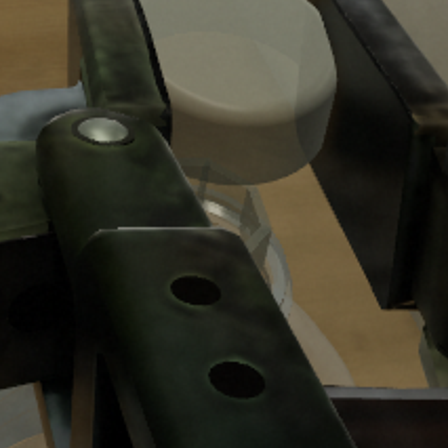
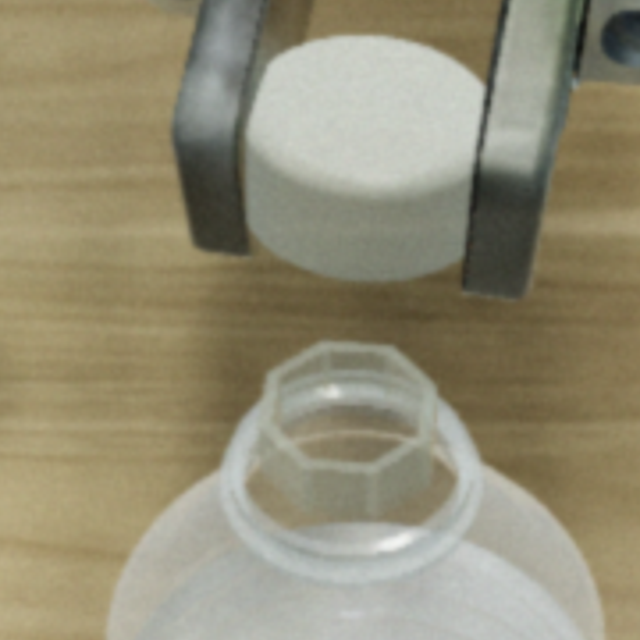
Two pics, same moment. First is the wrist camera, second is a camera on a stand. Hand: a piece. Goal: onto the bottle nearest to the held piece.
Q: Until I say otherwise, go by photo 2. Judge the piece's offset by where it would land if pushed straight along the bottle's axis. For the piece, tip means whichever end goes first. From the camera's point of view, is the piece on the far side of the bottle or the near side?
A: The far side

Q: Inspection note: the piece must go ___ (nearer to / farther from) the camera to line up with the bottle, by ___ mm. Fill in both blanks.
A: Nearer to, 5.9 mm

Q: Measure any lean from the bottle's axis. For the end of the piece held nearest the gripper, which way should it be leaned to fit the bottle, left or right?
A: left

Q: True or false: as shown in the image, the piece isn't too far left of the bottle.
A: True

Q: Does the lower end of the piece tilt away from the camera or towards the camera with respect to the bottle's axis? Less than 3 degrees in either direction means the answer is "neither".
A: towards

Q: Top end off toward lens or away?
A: away
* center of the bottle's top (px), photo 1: (195,208)
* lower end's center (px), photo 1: (220,103)
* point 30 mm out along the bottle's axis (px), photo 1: (229,31)
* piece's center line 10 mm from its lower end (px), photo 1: (230,43)
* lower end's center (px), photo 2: (366,200)
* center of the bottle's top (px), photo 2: (348,405)
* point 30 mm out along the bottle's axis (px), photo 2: (341,193)
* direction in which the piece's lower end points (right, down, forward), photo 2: [-0.09, 0.62, 0.78]
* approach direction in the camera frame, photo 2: [-0.04, 0.56, 0.83]
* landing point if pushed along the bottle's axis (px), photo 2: (369,365)
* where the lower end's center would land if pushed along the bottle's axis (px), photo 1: (193,243)
